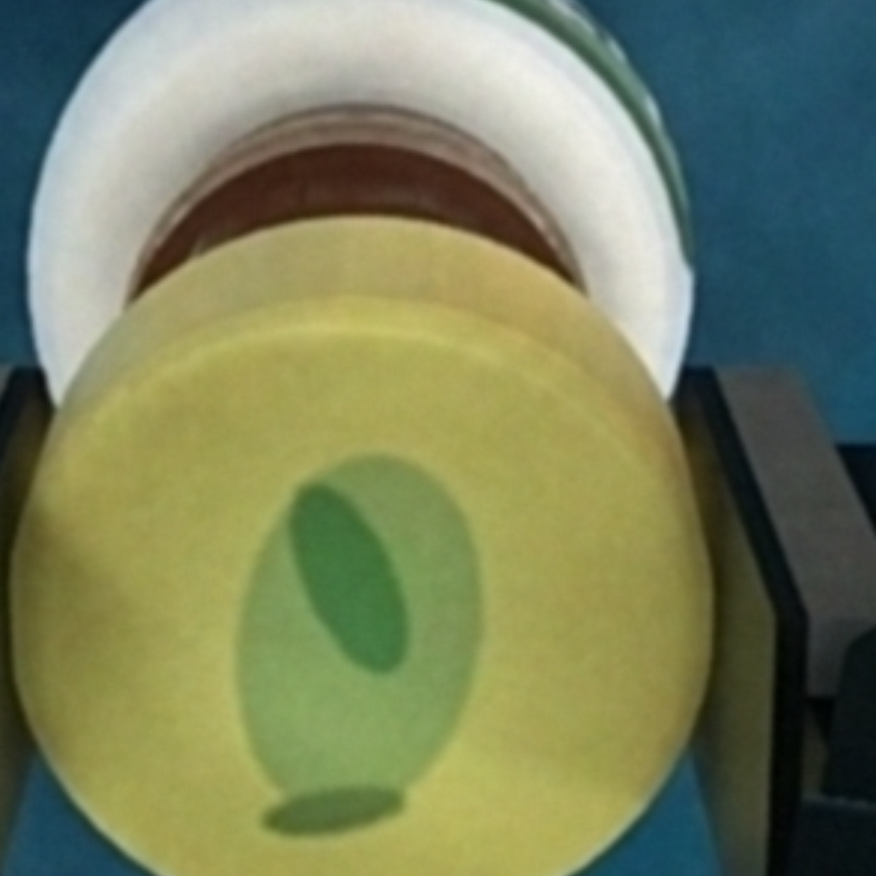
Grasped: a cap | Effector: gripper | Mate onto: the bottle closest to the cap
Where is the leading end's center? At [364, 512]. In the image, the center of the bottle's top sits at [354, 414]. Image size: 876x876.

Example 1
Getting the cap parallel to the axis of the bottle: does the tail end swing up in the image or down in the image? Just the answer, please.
Up
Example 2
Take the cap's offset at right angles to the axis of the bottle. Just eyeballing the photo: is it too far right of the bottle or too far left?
It's too far right.
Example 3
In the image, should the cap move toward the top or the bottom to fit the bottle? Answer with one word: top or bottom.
bottom
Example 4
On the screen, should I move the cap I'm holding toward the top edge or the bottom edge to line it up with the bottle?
bottom
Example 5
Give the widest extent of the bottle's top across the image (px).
440 px
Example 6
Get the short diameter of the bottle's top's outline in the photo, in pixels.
425 px
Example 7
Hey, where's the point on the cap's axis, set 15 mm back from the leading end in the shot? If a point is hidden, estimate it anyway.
[358, 638]
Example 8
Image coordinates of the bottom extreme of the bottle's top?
[354, 628]
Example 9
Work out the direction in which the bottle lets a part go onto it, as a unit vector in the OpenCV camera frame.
[0.01, -0.12, 0.99]
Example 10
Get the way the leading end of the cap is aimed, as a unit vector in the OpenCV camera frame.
[0.02, -0.28, 0.96]
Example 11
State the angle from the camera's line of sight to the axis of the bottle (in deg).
16°
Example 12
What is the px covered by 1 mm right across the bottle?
13.1
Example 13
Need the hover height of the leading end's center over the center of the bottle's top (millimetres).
38.3 mm
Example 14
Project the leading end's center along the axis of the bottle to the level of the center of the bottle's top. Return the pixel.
[368, 357]
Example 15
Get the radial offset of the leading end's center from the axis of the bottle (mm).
4.6 mm
